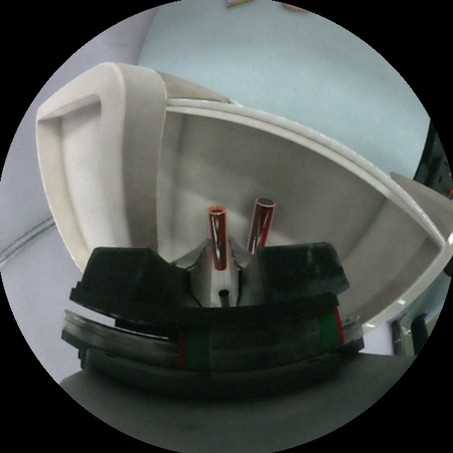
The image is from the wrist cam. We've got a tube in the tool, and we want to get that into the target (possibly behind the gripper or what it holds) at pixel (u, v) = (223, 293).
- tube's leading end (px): (222, 286)
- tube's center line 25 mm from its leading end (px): (221, 273)
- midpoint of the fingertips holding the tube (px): (218, 235)
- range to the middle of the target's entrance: 20.3 cm
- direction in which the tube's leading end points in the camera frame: [0.02, 0.83, 0.56]
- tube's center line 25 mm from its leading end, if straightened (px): (219, 271)
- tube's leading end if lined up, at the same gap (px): (222, 284)
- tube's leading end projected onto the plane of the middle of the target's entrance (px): (223, 294)
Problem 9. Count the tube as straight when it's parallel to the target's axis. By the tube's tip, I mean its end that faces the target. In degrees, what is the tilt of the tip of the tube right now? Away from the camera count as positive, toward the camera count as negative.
+8°
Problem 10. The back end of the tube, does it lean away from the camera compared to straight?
No
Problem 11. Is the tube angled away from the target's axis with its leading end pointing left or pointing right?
left
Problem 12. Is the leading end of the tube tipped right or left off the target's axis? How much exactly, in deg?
3° left
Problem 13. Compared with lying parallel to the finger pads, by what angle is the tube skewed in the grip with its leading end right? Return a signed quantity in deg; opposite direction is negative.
0
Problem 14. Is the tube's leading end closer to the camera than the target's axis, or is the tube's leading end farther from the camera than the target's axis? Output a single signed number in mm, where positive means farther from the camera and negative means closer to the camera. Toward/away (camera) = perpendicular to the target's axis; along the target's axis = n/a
-2.4
